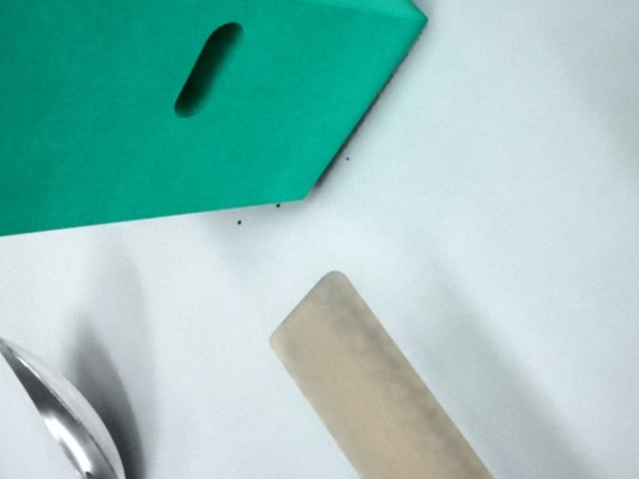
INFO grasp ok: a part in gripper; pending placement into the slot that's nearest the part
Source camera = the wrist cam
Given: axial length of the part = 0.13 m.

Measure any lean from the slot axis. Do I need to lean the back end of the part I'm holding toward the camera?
Yes.

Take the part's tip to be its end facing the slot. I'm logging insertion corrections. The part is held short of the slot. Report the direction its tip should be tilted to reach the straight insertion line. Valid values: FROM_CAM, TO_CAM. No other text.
FROM_CAM

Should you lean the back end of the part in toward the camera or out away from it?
toward

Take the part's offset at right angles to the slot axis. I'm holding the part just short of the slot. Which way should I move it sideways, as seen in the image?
Right.

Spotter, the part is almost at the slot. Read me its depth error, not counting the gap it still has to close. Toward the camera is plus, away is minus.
-4.6 mm

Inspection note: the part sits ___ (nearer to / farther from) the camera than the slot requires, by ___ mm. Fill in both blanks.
Farther from, 4.6 mm

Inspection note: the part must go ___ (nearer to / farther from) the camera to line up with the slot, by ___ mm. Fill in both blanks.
Nearer to, 4.6 mm
